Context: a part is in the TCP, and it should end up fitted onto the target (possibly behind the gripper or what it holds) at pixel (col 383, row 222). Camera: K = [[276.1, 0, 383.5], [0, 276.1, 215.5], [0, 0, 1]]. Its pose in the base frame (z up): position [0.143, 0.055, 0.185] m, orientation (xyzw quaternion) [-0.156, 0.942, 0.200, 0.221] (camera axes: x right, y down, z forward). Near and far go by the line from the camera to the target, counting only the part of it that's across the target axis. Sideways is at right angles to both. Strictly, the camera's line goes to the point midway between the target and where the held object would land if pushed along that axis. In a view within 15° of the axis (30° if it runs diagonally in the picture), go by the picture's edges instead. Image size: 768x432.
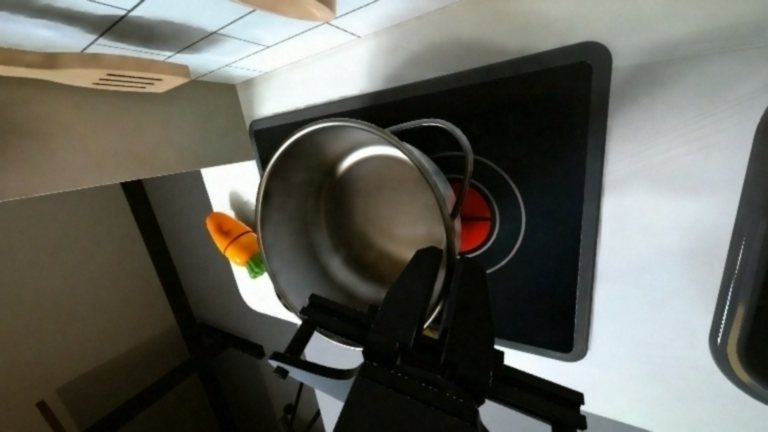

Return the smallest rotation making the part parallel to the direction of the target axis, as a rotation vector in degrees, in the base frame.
[-8, 0, 0]
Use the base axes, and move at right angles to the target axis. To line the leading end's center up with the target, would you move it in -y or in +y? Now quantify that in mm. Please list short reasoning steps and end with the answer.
Move down in the image ≈ 0.7 mm, along [-0.80, 0.60, 0.00]
Move away from the camera ≈ 19.8 mm, along [0.60, 0.80, 0.00]
y: 0.7 × 0.6 + 19.8 × 0.8 = 16.3 mm
Answer: 16.3 mm +y
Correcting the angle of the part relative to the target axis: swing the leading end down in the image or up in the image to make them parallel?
up
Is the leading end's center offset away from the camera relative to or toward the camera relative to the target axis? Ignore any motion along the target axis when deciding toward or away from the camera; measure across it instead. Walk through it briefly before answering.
Leading end at (382,221), target at (383,222)
Gap along the axis ≈ 28.3 mm
Pushed straight on, it lands at (400,209)
Its miss has a component of 21.0 px toward the camera
Scale that way ≈ 1.06 px/mm
Offset = 21.0 / 1.06 = 19.8 mm
Answer: toward
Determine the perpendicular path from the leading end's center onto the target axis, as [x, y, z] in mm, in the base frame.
[11.3, 16.2, 0.0]
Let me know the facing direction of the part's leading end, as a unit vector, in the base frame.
[0.00, 0.14, -0.99]
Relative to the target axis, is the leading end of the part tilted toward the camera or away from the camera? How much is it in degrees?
6° away
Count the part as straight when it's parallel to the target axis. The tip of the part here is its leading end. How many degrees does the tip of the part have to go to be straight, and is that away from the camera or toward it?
6°, toward the camera
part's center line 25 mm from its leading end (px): (363,230)
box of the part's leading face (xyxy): [325, 148, 454, 289]
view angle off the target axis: 36°
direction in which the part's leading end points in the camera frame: [0.45, -0.18, 0.88]
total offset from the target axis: 19.8 mm
